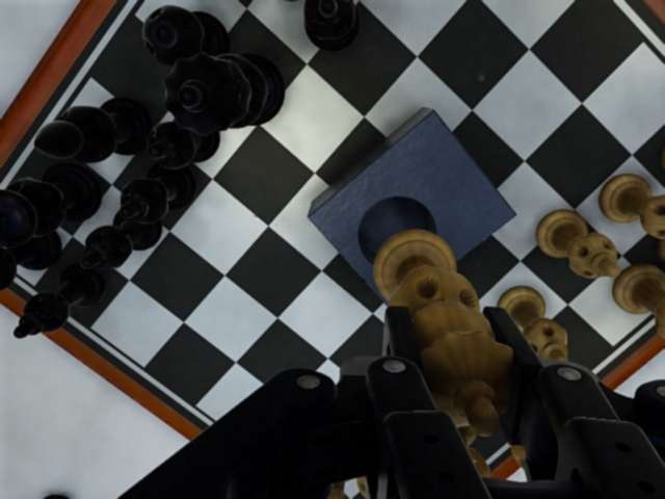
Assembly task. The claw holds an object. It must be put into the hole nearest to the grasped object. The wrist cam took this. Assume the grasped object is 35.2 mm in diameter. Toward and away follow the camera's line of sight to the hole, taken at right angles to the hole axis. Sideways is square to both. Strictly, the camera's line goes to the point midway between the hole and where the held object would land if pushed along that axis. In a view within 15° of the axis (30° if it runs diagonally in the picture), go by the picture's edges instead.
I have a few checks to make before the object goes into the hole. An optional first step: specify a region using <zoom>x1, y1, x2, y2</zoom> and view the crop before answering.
<zoom>200, 119, 580, 499</zoom>
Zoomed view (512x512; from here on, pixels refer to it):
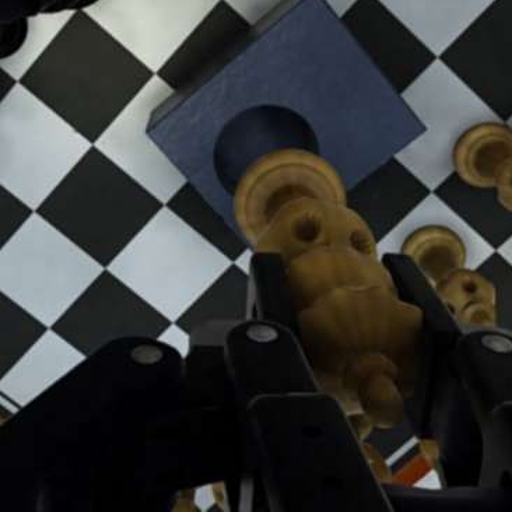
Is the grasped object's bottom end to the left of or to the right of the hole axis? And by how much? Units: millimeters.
1.9 mm right
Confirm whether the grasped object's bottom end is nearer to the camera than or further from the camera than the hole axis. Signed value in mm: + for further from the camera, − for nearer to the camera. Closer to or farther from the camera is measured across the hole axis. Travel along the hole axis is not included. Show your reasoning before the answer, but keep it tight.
Leading end at [288, 201], hole at [266, 157]
Gap along the axis ≈ 33.3 mm
Pushed straight in, it lands at [277, 172]
Its miss has a component of 17.8 px further from the camera
Scale that way ≈ 2.65 px/mm
Offset = 17.8 / 2.65 = 6.7 mm
So: +6.7
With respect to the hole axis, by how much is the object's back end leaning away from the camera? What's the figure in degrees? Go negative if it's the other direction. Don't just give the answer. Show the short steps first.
If it were straight, the object would be seen about 20° from end-on
It's seen about 19° from end-on
Its back end leans 20 - 19 = 1° nearer to the camera, so its leading end points further from the camera
So: -1
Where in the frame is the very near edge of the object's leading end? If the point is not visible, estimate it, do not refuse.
[270, 151]
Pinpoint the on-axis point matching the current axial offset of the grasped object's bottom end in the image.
[276, 184]
